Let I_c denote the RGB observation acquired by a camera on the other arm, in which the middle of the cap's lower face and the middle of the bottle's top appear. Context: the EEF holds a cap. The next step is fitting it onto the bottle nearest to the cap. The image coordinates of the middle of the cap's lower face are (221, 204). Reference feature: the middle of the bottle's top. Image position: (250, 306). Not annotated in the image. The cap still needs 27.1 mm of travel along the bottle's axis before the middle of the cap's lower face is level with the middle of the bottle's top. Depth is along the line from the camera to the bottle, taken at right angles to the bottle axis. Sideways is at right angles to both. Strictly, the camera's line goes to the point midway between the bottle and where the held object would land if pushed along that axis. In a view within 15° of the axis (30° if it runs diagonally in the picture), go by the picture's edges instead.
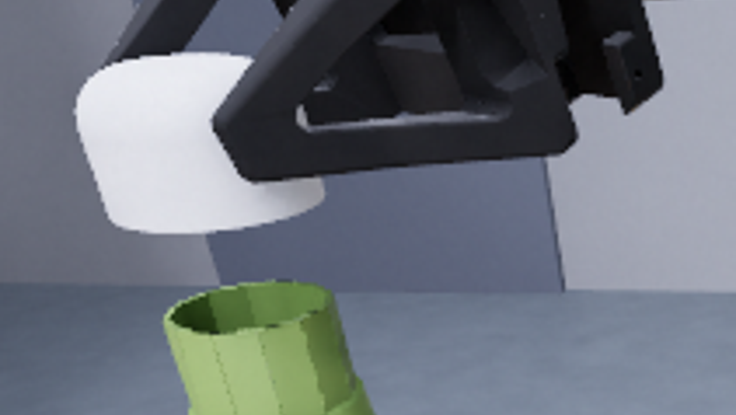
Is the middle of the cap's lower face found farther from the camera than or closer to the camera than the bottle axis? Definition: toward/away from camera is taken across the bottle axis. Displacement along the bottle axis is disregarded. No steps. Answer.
Closer

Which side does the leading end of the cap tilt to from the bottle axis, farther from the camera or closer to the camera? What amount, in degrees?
0°

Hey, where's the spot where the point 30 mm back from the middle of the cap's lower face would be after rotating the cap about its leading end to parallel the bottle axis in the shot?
(179, 65)

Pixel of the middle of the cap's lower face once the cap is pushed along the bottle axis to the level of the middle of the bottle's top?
(255, 317)

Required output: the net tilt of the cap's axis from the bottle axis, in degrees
0°
